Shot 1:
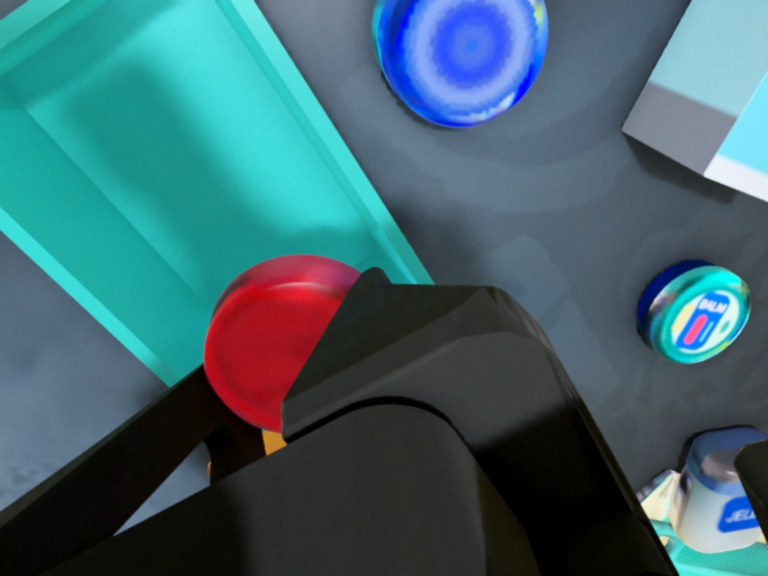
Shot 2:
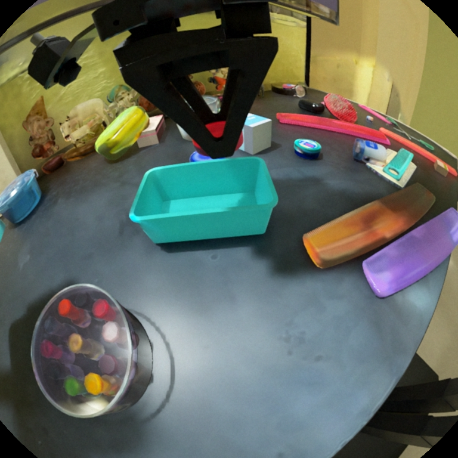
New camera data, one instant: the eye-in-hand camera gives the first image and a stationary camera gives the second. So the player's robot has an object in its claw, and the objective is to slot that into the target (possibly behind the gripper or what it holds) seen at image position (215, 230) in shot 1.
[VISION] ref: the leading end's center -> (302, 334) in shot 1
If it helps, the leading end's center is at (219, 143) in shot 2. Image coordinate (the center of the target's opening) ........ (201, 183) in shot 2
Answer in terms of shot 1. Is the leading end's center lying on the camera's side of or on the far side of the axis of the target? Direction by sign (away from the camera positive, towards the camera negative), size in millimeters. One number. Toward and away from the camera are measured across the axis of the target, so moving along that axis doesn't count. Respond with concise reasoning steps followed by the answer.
Shot 1: leading end at (302, 334), target at (215, 230)
Shot 2: leading end at (219, 143), target at (201, 183)
Let g be the gap along the axis, d the offset away from shot 1's camera, and s the offset to the right in shot 1
s ≈ 14.6 mm
In shot 1 it looks 20.4 mm out along the axis: 0.42 g + 0.9 d - 0.11 s = 20.4
In shot 2 it looks 26.2 mm out along the axis: 0.82 g - 0.35 d + 0.46 s = 26.2
Solving: g = 28.5 mm, d = 11.1 mm
Answer: +11.1

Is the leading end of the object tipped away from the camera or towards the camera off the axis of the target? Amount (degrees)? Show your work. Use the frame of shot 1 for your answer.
If it were straight, the object would be seen about 34° from end-on
It's seen about 33° from end-on
Its back end leans 34 - 33 = 1° towards the camera, so its leading end points away from the camera
Answer: 1° away

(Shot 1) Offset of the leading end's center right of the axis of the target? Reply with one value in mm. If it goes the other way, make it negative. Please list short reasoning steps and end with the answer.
Leading end at (302, 334), target at (215, 230)
Gap along the axis ≈ 28.5 mm
Pushed straight in, it lands at (287, 266)
Its miss has a component of 66.2 px right
Scale that way ≈ 4.53 px/mm
Offset = 66.2 / 4.53 = 14.6 mm
Answer: +14.6

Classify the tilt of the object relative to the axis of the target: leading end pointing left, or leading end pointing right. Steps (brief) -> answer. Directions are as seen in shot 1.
Leading end at (302, 334)
10 mm back along its center line: (302, 364)
If it were straight, that would be at (309, 364)
The difference has a component of 7.0 px left
At about 5.53 px/mm, that's 7.0 / 5.53 = 1.3 mm
Its back end leans asin(1.3 / 10) = 7° that way, so its leading end points right
Answer: Right
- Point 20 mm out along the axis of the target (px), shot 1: (217, 274)
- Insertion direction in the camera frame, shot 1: [-0.23, -0.49, 0.84]
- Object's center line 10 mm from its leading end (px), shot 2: (216, 131)
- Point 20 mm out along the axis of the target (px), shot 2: (197, 160)
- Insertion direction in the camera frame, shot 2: [0.07, 0.65, 0.75]
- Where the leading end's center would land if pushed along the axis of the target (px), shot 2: (222, 175)

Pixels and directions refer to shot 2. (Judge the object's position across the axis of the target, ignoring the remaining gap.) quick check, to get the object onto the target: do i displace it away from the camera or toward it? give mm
toward the camera, 6.1 mm

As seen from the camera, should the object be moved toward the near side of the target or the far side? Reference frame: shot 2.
near
